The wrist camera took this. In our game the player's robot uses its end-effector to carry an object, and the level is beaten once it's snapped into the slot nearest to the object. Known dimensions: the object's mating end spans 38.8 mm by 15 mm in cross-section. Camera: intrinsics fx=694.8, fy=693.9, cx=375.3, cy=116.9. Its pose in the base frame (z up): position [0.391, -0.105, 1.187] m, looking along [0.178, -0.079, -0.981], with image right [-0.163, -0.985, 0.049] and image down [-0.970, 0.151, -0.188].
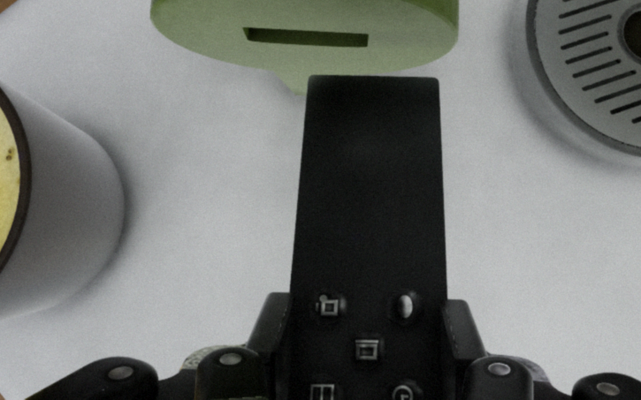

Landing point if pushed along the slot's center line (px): (376,31)
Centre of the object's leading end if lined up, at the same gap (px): (303,92)

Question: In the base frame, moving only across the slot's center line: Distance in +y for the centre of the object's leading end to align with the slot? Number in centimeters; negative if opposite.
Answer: 2.1
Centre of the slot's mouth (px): (306,38)

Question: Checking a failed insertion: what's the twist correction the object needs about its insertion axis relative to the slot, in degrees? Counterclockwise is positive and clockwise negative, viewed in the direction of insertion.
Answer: -3°

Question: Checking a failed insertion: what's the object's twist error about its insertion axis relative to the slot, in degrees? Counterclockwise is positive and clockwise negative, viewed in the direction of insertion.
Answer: 3°

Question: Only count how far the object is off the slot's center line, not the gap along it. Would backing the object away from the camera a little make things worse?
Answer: No

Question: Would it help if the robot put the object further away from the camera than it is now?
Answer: Yes

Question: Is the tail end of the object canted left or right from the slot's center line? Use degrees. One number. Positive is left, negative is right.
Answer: 0

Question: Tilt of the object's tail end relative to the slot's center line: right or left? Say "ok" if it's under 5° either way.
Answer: ok

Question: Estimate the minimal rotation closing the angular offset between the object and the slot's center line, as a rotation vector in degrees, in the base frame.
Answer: [-4, -21, 0]

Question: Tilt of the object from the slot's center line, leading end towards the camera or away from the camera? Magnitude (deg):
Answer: Away, 21°

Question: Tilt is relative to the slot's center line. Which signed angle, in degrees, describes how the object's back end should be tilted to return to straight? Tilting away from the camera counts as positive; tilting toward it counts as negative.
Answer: +21°
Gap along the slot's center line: 1.8 cm
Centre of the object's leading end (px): (373,89)

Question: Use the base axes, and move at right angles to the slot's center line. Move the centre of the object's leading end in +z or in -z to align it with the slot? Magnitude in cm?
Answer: -z, 1.0 cm
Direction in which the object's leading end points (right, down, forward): [0.02, -0.85, 0.53]
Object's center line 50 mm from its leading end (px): (369,243)
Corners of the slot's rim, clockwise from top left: (241,27), (368,34), (367,48), (248,41)
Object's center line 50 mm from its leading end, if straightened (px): (366,256)
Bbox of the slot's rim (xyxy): [241, 27, 368, 48]

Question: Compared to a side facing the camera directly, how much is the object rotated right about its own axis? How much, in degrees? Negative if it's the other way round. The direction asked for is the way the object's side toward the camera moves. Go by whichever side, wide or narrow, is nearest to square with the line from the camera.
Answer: -1

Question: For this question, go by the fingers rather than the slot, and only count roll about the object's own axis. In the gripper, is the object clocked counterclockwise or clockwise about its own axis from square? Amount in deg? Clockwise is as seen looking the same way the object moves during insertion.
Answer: Counterclockwise, 1°

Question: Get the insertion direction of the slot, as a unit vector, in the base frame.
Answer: [0.98, -0.20, 0.00]
